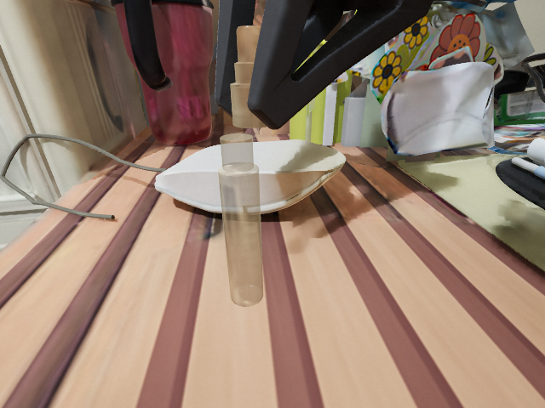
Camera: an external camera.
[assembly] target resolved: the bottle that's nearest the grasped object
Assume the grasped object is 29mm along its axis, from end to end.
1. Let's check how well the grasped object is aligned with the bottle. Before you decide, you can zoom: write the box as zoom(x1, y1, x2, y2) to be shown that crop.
zoom(120, 0, 310, 190)
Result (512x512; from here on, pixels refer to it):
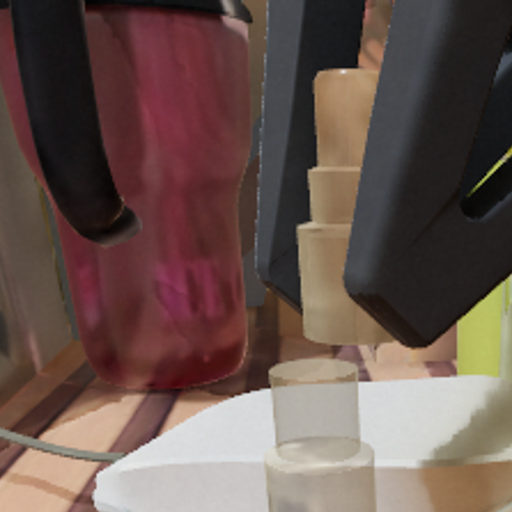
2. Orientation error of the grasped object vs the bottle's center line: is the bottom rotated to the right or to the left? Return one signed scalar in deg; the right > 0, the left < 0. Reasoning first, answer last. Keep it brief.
Bottom at (359, 334)
20 mm back along its center line: (352, 161)
If it were straight, that would be at (352, 161)
The difference has a component of 0.1 px to the left
At about 8.57 px/mm, that's 0.1 / 8.57 = 0.0 mm
Its rear end leans asin(0.0 / 20) = 0° that way
Answer: 0
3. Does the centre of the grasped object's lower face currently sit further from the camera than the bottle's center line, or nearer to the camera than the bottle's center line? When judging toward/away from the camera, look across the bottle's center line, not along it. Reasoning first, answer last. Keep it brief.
Bottom at (359, 334), bottle at (313, 369)
Gap along the axis ≈ 2.3 mm
Pushed straight on, it lands at (360, 352)
Its miss has a component of 15.5 px further from the camera
Scale that way ≈ 1.96 px/mm
Offset = 15.5 / 1.96 = 7.9 mm
Answer: further
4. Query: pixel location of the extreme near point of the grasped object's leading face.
(361, 345)
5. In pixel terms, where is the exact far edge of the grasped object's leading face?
(357, 324)
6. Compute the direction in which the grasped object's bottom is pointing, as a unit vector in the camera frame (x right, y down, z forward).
[0.01, 0.90, 0.44]
